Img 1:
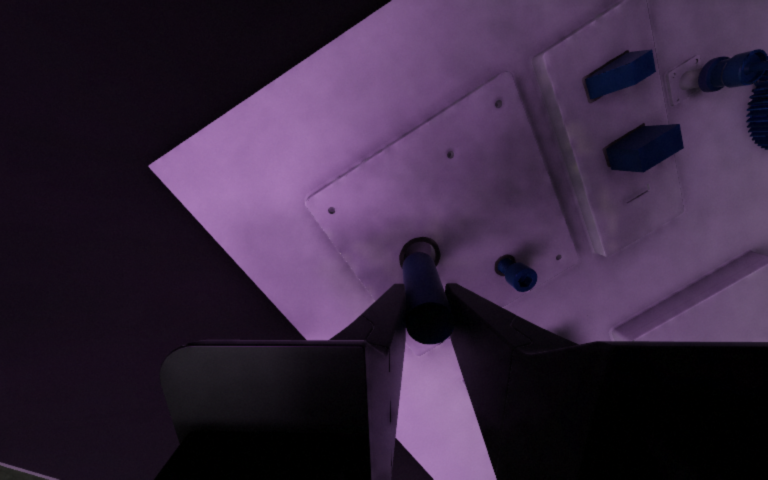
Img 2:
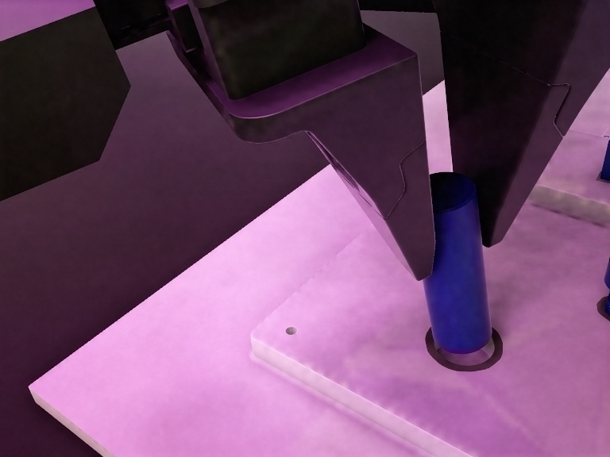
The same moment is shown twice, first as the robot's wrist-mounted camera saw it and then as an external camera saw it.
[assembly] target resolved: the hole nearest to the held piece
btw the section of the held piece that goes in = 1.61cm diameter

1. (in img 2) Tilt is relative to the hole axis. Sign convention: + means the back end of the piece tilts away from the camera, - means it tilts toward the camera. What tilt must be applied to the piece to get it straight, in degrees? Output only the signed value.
+4
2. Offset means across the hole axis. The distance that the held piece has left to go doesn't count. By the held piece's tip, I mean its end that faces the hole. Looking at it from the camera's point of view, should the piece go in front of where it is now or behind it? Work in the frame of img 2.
behind
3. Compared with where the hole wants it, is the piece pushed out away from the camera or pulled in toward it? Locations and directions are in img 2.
Pulled in
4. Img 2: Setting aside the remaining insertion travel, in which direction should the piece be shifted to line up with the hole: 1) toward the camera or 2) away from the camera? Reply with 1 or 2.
2
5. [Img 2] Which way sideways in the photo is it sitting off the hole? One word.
left
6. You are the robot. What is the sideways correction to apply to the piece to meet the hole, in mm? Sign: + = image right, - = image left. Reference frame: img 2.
+1 mm
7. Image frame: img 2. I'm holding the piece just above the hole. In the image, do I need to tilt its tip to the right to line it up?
No
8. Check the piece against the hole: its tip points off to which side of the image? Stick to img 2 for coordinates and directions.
Right
